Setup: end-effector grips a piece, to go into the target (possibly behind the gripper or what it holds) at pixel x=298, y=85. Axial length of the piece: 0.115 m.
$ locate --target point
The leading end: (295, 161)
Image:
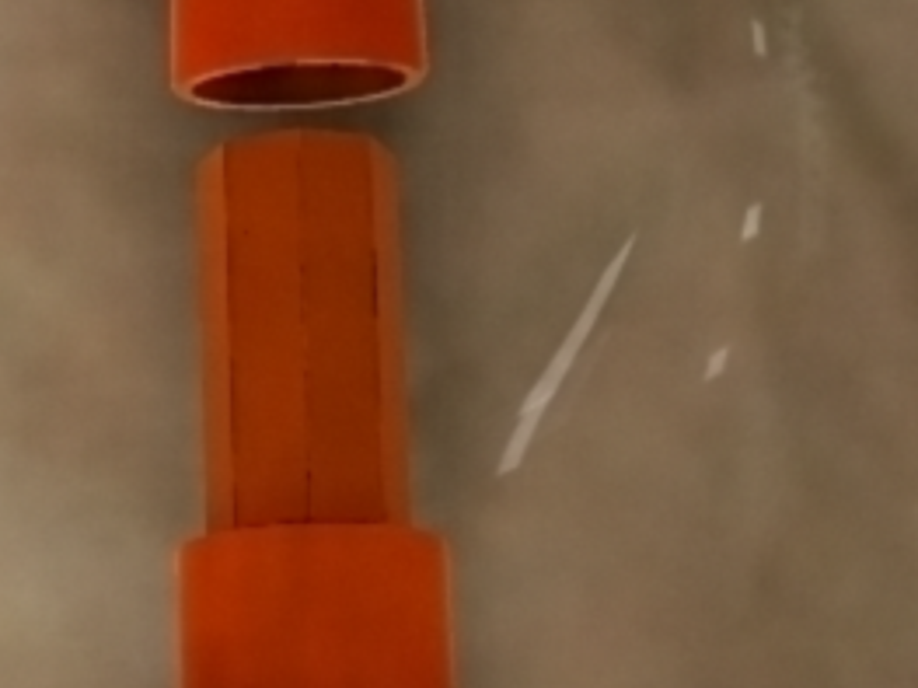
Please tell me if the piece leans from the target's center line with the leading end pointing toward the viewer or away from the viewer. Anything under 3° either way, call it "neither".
away
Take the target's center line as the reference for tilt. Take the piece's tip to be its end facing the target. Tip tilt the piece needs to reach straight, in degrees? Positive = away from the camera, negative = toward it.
-10°
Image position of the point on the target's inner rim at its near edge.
(298, 63)
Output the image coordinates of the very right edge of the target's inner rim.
(408, 78)
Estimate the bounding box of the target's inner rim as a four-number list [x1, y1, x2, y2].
[192, 63, 407, 105]
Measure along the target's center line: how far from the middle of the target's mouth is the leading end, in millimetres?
5.7 mm
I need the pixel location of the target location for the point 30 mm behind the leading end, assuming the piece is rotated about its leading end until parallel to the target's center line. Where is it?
(311, 599)
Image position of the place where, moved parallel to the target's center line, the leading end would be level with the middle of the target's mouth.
(292, 79)
